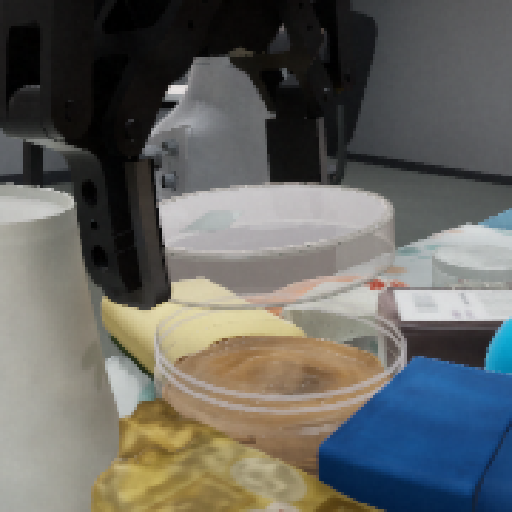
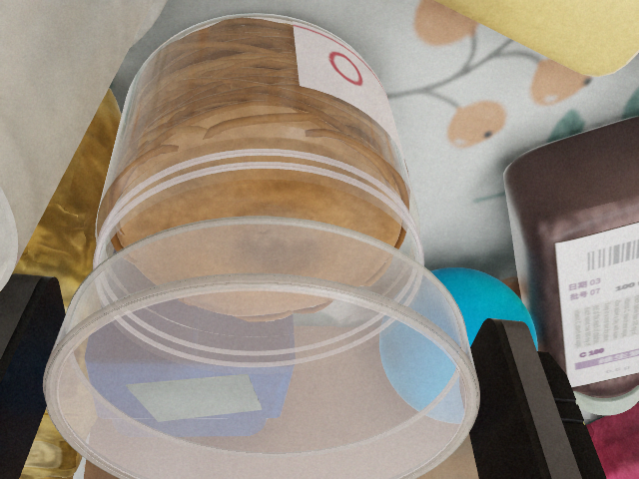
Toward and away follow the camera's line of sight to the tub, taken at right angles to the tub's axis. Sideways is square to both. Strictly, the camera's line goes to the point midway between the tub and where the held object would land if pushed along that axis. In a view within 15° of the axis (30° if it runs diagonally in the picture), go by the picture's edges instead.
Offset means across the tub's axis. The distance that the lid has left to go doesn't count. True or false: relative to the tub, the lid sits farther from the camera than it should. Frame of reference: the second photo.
False
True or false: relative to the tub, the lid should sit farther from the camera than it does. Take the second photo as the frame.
True
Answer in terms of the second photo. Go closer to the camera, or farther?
Farther.
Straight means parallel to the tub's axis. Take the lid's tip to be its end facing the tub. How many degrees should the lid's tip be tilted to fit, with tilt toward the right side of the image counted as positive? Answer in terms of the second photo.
-4°
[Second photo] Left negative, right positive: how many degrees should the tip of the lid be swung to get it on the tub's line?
-4°
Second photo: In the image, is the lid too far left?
No
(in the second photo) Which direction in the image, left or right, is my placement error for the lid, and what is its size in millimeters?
Right, 1 mm
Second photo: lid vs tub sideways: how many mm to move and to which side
1 mm, left
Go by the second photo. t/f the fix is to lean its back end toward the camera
false
